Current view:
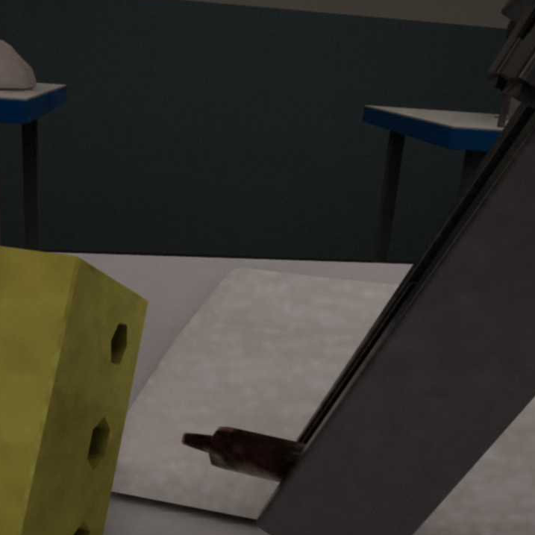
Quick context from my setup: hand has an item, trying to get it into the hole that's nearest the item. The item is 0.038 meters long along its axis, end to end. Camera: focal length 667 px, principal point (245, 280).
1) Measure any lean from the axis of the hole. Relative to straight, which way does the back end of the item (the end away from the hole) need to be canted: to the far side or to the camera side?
Far side

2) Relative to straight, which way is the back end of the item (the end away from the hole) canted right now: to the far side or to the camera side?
Camera side

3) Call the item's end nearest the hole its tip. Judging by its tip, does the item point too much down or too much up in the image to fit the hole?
up

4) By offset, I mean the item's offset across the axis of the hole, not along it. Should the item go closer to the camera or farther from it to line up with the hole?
Closer

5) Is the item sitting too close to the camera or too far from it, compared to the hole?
Too far

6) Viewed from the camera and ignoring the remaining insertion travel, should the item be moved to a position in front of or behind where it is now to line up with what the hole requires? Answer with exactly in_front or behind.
in_front

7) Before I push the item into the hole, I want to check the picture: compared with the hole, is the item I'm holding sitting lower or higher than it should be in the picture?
higher

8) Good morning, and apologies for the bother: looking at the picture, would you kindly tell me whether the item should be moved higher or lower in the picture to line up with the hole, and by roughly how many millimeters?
Lower, by 4.1 mm
